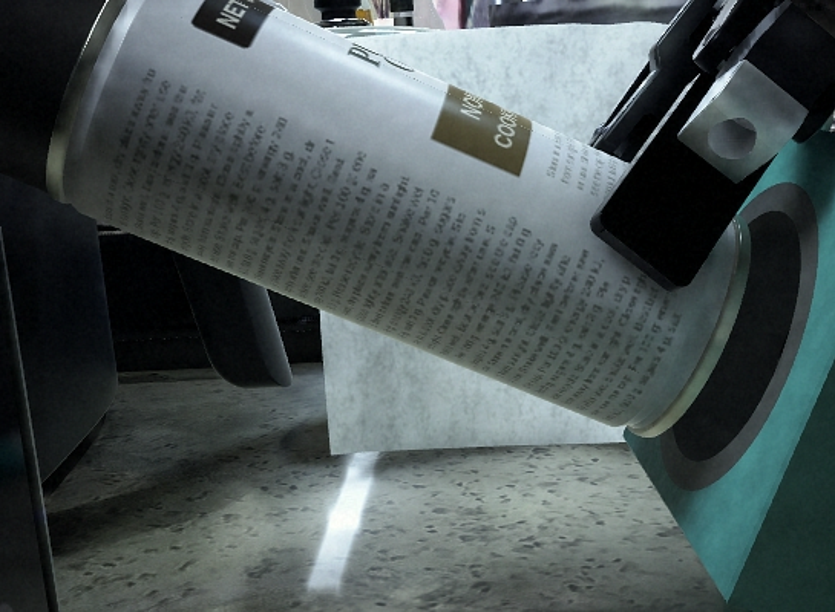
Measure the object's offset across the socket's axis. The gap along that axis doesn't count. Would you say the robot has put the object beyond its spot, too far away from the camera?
Yes

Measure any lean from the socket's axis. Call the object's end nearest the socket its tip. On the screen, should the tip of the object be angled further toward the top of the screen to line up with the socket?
Yes

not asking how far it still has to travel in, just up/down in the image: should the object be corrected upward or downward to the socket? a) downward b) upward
b

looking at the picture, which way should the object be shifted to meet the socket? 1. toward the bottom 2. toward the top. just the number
2
